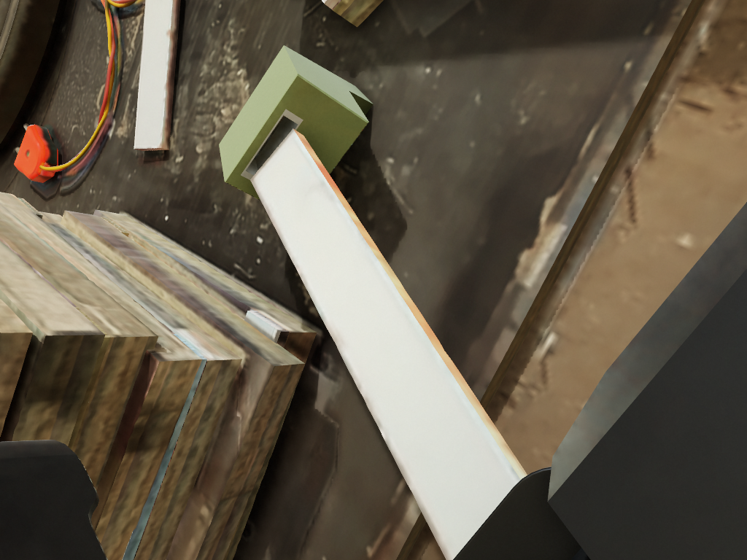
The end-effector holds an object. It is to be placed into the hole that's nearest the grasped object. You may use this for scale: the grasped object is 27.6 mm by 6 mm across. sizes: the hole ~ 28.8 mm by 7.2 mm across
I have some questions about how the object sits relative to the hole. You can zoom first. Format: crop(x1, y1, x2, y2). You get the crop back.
crop(130, 40, 420, 330)
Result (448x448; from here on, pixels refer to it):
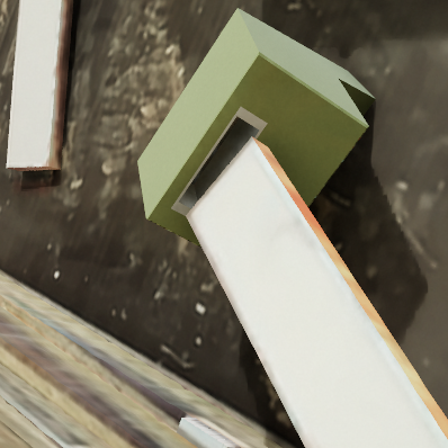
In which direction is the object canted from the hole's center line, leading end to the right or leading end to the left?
Left
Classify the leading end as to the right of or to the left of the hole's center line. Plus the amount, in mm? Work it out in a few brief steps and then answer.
Leading end at (226, 181), hole at (218, 166)
Gap along the axis ≈ 9.9 mm
Pushed straight in, it lands at (221, 165)
Its miss has a component of 3.2 px to the right
Scale that way ≈ 3.74 px/mm
Offset = 3.2 / 3.74 = 0.9 mm
Final answer: 0.9 mm right
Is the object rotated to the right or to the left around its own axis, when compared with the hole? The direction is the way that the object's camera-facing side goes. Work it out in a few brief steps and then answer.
Across its leading end, its midline runs from (194, 220) to (259, 141)
Matched to the hole, that would run from (197, 221) to (256, 139)
So it's rolled about 5° to the right
Final answer: Right
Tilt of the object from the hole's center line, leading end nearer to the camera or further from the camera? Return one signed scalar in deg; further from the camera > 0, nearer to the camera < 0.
-11
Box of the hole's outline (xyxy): [178, 116, 259, 214]
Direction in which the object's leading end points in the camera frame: [-0.42, -0.68, 0.61]
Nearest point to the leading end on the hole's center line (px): (223, 182)
